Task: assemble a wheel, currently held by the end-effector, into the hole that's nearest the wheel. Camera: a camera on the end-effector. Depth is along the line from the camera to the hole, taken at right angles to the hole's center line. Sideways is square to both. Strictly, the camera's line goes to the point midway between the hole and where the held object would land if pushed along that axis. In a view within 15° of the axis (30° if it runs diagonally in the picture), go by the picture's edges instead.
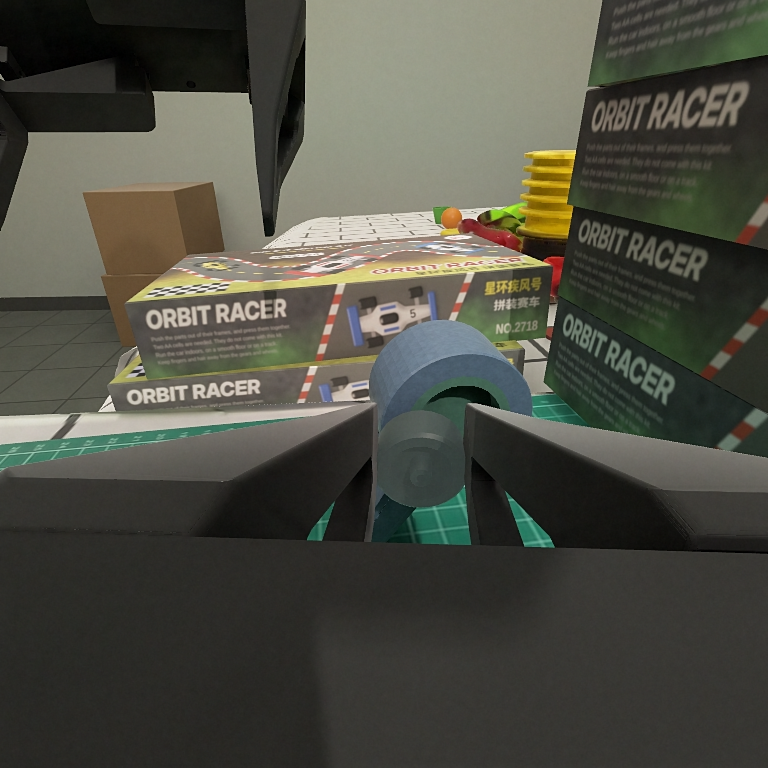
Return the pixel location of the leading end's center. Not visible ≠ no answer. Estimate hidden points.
(420, 445)
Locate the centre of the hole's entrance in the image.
(458, 425)
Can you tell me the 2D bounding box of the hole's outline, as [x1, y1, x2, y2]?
[415, 385, 501, 461]
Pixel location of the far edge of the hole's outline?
(472, 456)
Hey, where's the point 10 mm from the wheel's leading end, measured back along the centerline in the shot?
(420, 471)
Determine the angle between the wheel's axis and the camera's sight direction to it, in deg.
35
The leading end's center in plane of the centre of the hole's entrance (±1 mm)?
No
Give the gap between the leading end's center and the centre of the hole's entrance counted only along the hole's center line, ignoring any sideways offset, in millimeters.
9
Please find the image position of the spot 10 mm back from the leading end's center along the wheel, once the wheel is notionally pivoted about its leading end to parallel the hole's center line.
(430, 471)
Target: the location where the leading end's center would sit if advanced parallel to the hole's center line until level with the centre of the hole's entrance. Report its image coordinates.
(412, 426)
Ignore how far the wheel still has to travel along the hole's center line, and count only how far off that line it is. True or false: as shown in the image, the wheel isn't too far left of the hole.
False
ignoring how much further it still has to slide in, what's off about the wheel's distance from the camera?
it's too close
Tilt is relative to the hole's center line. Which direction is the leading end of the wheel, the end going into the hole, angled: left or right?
right
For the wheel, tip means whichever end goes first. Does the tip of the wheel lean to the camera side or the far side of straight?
It leans to the far side, by 6°.
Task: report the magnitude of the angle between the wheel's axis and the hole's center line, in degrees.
13
